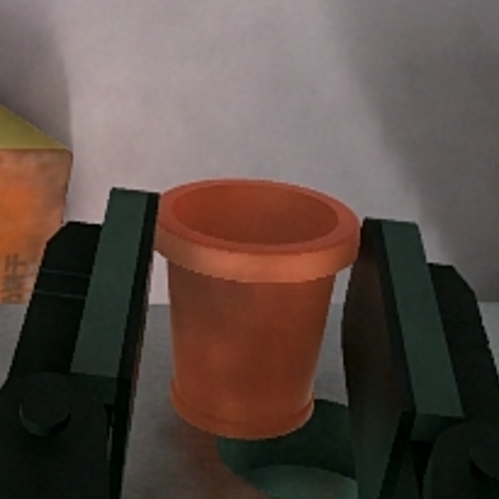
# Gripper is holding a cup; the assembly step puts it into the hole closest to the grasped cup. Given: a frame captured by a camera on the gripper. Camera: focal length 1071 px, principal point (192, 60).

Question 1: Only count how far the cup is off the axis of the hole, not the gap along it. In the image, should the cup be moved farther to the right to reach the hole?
Yes

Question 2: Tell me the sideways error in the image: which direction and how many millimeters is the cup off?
Left, 10.6 mm

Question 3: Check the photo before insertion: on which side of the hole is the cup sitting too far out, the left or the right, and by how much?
The left, 10.6 mm

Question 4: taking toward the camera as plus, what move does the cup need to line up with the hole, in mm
+6.8 mm

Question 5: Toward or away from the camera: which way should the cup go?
Toward the camera
